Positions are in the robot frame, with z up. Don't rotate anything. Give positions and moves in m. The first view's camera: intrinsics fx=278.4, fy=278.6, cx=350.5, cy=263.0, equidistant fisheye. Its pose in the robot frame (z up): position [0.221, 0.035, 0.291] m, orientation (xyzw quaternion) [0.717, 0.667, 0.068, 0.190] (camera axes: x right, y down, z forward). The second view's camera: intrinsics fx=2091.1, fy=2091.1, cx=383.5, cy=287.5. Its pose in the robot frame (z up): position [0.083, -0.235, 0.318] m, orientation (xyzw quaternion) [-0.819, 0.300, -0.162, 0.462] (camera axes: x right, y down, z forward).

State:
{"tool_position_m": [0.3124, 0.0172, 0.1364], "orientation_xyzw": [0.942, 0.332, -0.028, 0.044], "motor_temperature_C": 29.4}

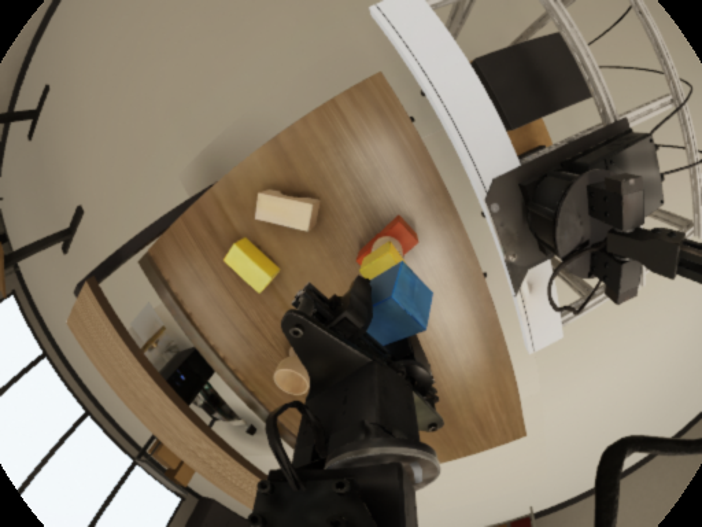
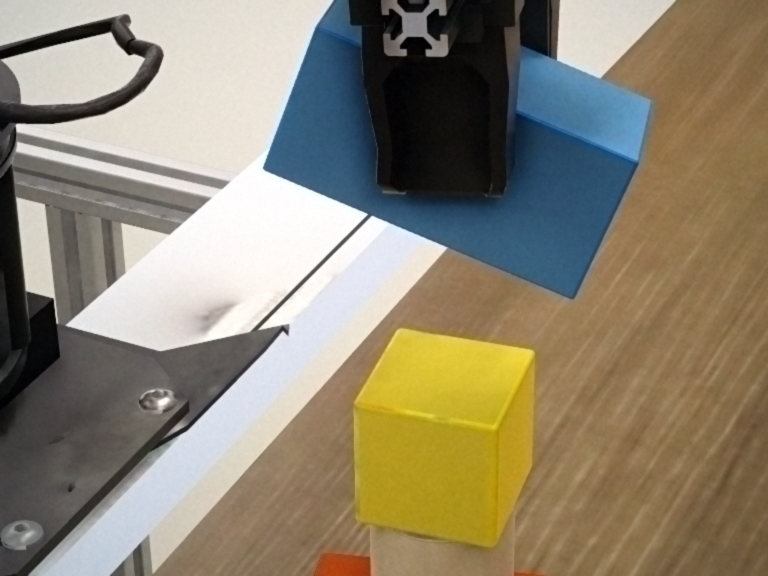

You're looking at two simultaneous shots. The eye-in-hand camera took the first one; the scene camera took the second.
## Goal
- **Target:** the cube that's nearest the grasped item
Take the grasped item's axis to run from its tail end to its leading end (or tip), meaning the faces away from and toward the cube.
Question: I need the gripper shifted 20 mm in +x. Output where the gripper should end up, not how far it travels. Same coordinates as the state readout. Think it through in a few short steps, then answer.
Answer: Now at [0.3124, 0.0172, 0.1364]
Move by [0.0200, 0.0000, 0.0000]
x: 0.3124 + 0.0200 = 0.3324
y: 0.0172 + 0.0000 = 0.0172
z: 0.1364 + 0.0000 = 0.1364
So: [0.3324, 0.0172, 0.1364]
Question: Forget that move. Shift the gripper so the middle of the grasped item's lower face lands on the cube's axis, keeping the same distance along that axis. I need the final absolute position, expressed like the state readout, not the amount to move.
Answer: [0.3148, 0.0158, 0.1364]
